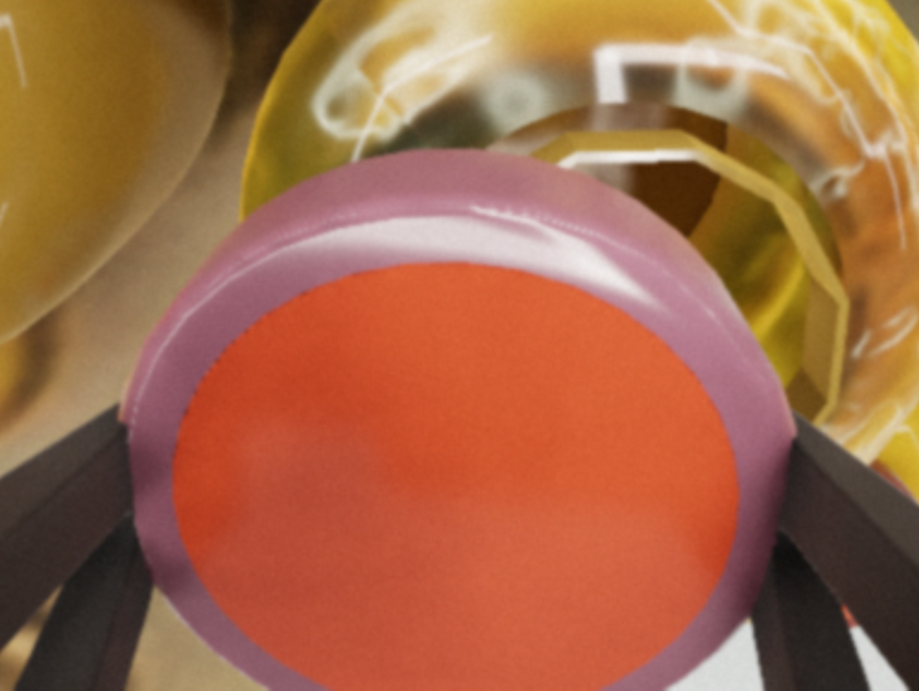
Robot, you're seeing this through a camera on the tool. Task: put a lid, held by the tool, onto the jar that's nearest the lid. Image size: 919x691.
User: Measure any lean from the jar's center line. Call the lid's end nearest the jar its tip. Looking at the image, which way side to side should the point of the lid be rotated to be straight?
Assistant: Left
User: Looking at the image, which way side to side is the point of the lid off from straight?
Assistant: Right
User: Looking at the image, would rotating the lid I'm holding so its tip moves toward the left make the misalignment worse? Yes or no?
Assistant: No
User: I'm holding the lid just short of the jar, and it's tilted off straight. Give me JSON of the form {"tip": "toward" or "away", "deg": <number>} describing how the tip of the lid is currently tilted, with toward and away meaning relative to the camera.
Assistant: {"tip": "toward", "deg": 4}
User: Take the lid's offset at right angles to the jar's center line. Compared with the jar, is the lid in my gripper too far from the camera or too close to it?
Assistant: It's too close to the camera.
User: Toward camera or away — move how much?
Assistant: 5.2 mm away from the camera.
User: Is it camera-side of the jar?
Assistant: Yes.
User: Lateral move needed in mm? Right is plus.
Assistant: 23.6 mm
